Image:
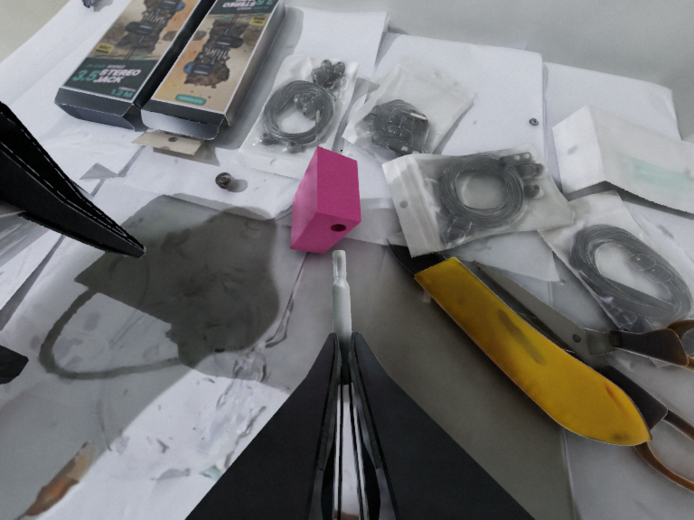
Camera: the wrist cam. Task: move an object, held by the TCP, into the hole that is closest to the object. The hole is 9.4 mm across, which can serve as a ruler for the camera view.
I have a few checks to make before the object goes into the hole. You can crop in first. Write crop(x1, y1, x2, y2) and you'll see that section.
crop(280, 160, 420, 300)
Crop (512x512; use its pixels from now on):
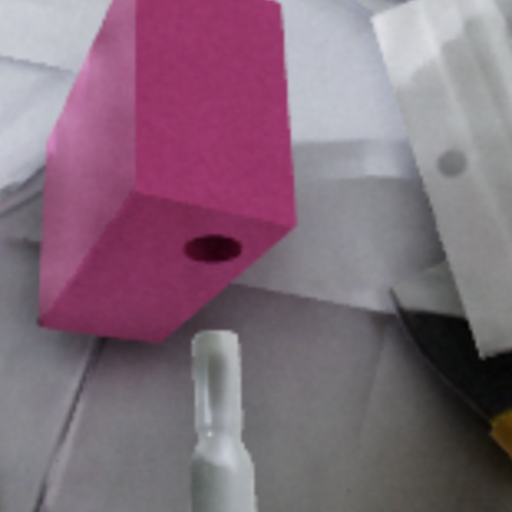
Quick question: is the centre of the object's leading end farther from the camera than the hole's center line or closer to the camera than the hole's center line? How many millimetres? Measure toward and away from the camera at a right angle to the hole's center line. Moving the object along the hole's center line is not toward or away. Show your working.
Leading end at (215,335), hole at (212,249)
Gap along the axis ≈ 17.8 mm
Pushed straight in, it lands at (211,220)
Its miss has a component of 29.4 px closer to the camera
Scale that way ≈ 3.14 px/mm
Offset = 29.4 / 3.14 = 9.4 mm
Answer: 9.4 mm closer
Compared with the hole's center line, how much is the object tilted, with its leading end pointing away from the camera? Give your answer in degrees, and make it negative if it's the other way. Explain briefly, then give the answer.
If it were straight, the object would be seen about 69° from end-on
It's seen about 73° from end-on
Its tail end leans 73 - 69 = 4° farther from the camera, so its leading end points closer to the camera
Answer: -4
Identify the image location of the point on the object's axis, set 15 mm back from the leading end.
(219,442)
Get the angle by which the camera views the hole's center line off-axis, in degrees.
63
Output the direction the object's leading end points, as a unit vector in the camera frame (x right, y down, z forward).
[-0.05, -0.97, 0.25]
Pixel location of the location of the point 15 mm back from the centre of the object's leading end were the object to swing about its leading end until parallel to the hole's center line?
(218,441)
